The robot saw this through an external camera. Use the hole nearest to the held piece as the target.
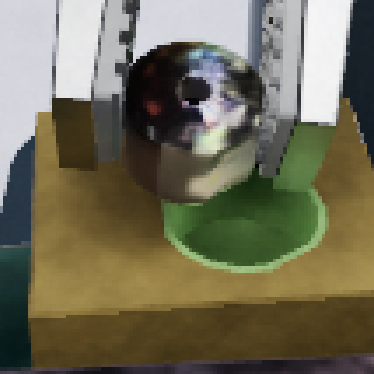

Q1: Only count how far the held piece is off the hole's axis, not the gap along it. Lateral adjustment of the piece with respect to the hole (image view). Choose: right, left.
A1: Right

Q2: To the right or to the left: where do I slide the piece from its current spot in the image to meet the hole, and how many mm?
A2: To the right, 8.2 mm

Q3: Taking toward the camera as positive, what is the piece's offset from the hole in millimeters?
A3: -5.0 mm

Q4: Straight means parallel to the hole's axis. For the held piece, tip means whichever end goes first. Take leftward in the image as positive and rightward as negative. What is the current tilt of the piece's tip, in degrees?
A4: 4.3°

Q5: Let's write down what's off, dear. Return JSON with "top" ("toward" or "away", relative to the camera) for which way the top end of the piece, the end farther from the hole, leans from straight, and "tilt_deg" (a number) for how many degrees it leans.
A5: {"top": "toward", "tilt_deg": 15.7}
